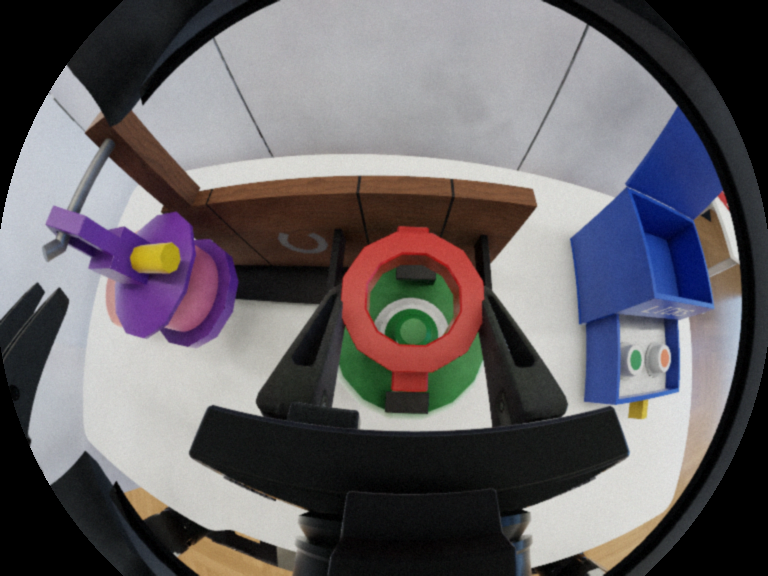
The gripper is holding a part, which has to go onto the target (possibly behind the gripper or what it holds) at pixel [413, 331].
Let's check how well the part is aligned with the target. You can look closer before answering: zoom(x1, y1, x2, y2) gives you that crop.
zoom(290, 220, 520, 450)
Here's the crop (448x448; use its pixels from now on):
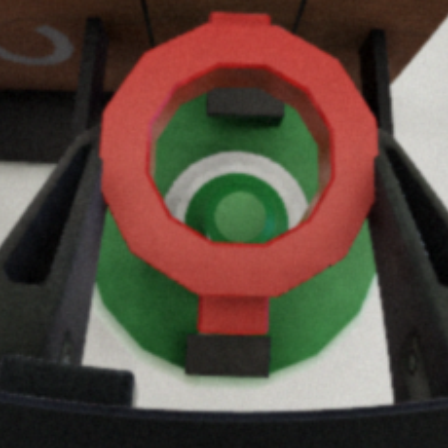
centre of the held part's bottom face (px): (237, 165)
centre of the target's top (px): (240, 216)
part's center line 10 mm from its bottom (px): (240, 155)
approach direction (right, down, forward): [0.04, 0.29, 0.96]
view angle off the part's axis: 13°
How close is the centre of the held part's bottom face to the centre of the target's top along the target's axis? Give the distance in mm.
Unclear when looking along the axis: probably 9 to 24 mm. A side view would help.
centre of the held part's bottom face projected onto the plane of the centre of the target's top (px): (233, 180)
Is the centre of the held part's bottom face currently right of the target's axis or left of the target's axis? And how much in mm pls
1.8 mm left
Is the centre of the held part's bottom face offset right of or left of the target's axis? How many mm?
1.8 mm left
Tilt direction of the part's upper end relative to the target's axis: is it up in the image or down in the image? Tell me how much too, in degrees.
0°
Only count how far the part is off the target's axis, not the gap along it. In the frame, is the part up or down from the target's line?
It's up from the line in the frame.
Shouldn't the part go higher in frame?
No
